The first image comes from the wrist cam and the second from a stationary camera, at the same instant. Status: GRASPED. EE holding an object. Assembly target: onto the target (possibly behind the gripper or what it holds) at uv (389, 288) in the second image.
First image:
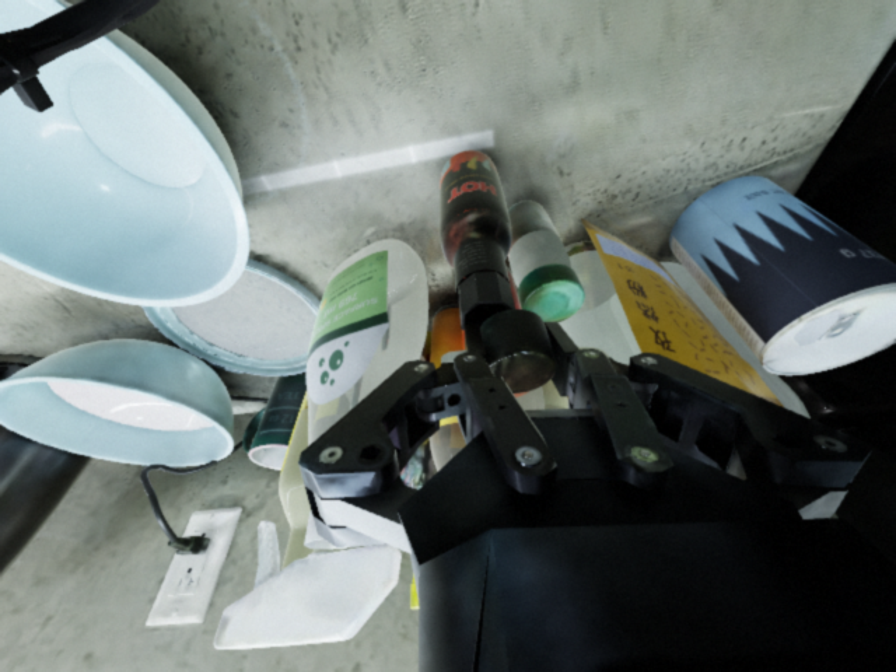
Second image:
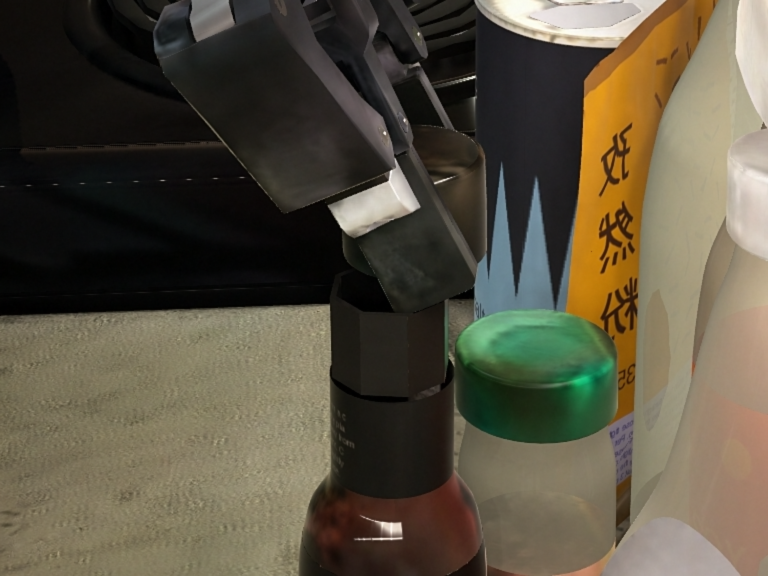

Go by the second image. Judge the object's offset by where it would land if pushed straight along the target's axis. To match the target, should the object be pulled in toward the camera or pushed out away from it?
Pulled in
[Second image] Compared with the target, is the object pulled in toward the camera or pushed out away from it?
Pushed out
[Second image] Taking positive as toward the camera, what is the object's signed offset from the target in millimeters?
-10.8 mm
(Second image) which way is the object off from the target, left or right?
right
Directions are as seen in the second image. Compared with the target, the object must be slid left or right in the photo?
Left
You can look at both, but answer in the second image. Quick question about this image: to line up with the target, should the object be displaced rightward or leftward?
It should be displaced leftward.
